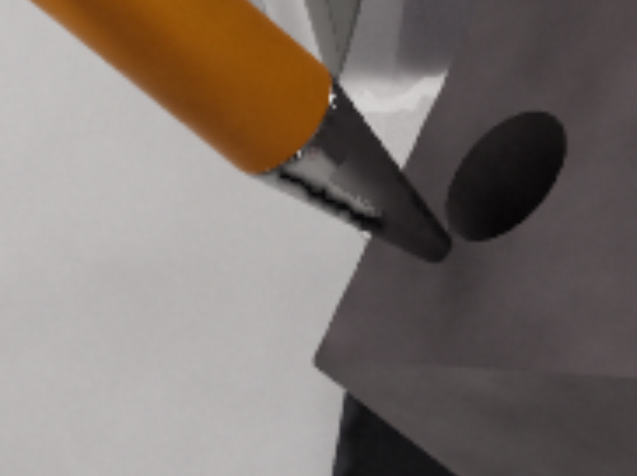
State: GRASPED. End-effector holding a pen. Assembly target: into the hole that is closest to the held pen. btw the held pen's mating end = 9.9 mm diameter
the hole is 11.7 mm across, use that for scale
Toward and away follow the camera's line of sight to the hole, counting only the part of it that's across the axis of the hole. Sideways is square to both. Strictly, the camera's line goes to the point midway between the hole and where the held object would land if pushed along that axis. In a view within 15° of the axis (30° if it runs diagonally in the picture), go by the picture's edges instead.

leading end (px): [441, 251]
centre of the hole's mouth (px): [505, 175]
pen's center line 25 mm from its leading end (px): [218, 65]
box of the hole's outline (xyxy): [445, 110, 566, 241]
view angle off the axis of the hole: 55 degrees
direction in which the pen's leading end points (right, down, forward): [0.67, 0.55, 0.49]
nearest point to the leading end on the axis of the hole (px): [490, 162]
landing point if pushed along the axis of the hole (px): [456, 263]
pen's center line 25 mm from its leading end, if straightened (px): [218, 68]
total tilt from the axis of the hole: 1 degree
